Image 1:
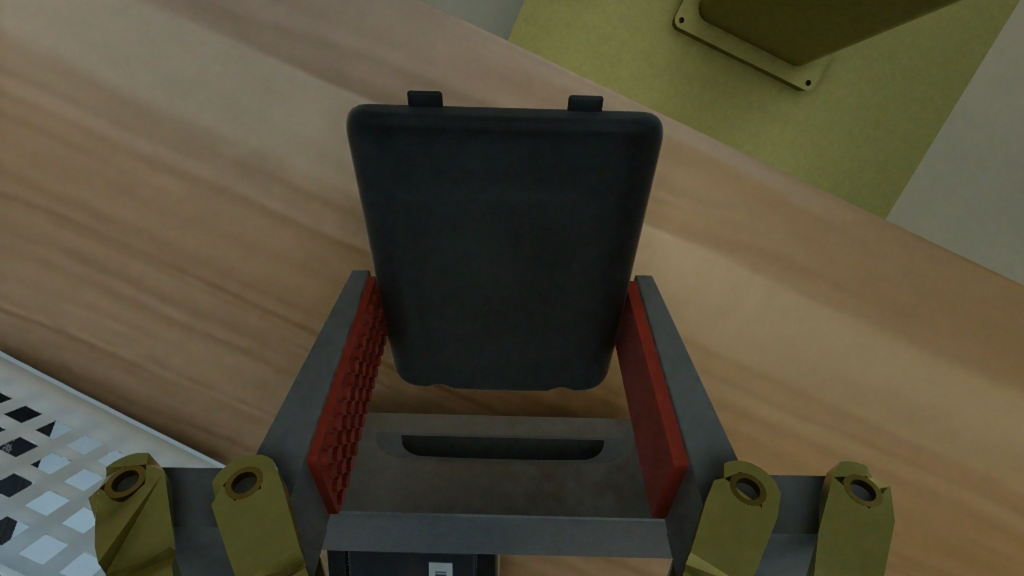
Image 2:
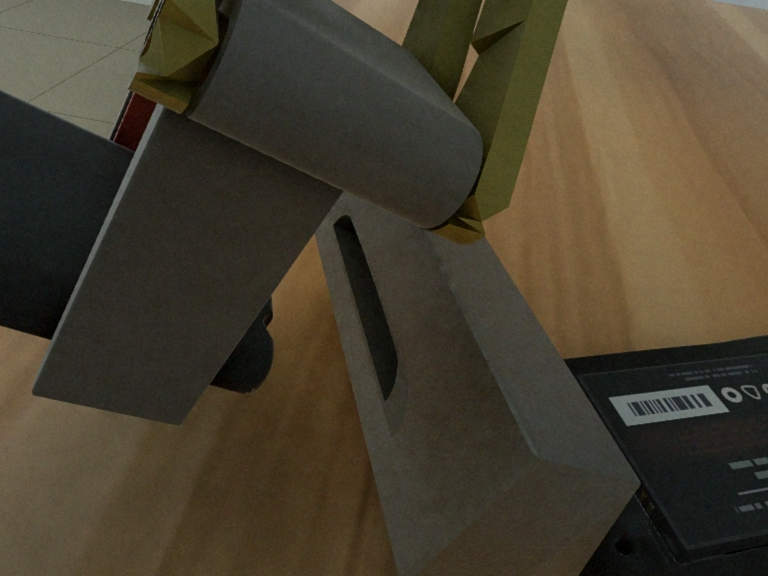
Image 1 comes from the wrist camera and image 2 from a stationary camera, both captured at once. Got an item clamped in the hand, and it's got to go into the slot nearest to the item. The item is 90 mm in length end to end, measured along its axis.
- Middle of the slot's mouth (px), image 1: (502, 448)
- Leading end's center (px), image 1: (501, 385)
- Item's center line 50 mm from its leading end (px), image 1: (502, 259)
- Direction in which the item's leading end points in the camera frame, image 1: [-0.02, 0.74, 0.67]
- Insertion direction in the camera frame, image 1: [-0.02, 0.78, 0.63]
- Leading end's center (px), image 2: (267, 285)
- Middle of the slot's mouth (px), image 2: (362, 286)
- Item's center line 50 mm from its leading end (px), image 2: (30, 192)
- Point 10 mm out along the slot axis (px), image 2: (327, 273)
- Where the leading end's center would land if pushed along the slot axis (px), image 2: (347, 312)
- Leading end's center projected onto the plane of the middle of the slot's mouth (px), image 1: (500, 427)

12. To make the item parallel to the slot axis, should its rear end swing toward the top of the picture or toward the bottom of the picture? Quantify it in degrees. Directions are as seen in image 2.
Down, 3°

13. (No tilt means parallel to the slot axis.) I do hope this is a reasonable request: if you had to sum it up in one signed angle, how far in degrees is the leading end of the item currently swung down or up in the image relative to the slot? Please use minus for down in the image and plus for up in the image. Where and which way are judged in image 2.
-3°

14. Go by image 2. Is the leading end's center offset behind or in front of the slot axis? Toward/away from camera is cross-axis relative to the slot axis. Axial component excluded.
Behind

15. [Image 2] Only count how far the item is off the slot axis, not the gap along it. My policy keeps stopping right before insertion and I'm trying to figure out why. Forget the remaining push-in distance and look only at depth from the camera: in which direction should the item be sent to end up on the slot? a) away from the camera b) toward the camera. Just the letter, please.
b

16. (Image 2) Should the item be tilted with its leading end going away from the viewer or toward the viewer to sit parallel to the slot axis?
Toward

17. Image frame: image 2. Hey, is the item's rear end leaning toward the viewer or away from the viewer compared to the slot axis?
Toward

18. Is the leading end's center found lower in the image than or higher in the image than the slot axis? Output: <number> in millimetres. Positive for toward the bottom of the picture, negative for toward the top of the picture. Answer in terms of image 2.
7.1

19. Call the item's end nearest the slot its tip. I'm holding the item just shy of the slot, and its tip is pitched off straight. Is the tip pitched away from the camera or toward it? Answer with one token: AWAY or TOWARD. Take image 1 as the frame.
AWAY

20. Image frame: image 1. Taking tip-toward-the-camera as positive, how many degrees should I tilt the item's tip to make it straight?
3 degrees
